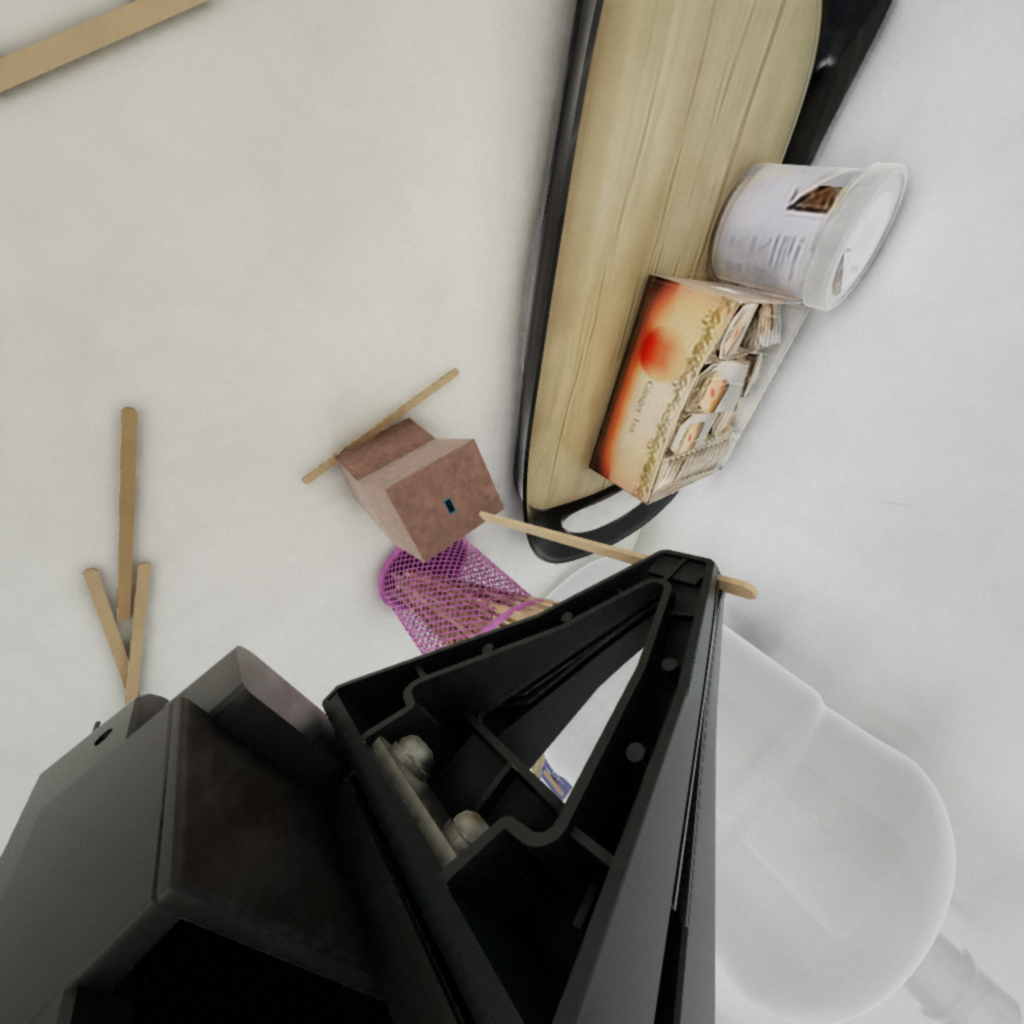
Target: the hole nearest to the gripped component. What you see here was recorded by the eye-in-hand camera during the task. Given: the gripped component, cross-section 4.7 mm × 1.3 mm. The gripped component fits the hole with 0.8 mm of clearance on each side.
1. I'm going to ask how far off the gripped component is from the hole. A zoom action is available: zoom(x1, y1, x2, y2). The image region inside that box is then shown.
zoom(440, 460, 560, 580)
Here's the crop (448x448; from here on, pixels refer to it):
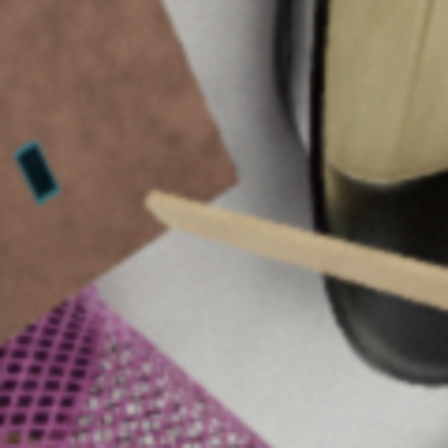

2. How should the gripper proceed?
Turn the gripped component 16.4 degrees clockwise, as seen from its rear end. Then slide it straight in.

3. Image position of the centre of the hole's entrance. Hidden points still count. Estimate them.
(37, 172)

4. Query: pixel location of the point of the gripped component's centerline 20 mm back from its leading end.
(258, 236)

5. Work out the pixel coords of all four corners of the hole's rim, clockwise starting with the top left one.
(16, 156), (36, 144), (57, 187), (38, 199)

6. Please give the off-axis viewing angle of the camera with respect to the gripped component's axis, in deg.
32.1

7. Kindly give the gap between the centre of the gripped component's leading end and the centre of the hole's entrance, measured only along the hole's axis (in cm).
2.99

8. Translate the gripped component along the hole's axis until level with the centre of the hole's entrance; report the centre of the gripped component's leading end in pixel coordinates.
(34, 171)
